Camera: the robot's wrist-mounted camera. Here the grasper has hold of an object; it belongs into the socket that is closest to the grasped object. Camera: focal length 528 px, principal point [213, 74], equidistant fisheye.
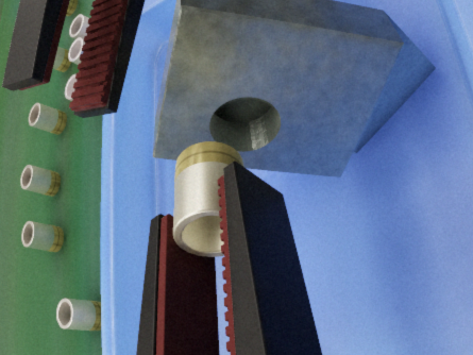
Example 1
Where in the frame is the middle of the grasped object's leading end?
[209, 166]
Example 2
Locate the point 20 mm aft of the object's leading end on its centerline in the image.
[210, 210]
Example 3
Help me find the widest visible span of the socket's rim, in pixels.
72 px
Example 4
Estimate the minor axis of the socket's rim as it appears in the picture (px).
54 px
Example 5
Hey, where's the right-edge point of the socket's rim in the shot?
[280, 121]
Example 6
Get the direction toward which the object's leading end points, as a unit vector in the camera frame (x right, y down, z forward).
[-0.03, -0.56, 0.83]
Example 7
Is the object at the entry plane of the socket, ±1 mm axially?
no
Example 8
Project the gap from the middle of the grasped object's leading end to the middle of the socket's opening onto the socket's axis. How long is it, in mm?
28 mm
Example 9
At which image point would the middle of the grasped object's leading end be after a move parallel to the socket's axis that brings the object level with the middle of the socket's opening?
[206, 115]
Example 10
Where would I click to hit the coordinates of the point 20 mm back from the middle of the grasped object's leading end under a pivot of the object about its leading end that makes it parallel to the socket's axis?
[212, 211]
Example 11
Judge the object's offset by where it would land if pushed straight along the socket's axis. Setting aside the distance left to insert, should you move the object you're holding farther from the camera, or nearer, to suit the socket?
Farther
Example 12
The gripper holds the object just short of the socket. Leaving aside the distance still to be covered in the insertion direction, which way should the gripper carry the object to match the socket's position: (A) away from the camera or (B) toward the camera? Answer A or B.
A
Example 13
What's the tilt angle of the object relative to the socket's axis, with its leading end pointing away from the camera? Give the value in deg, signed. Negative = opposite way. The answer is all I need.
1
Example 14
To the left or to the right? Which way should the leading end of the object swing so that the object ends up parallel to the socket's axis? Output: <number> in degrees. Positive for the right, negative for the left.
-1
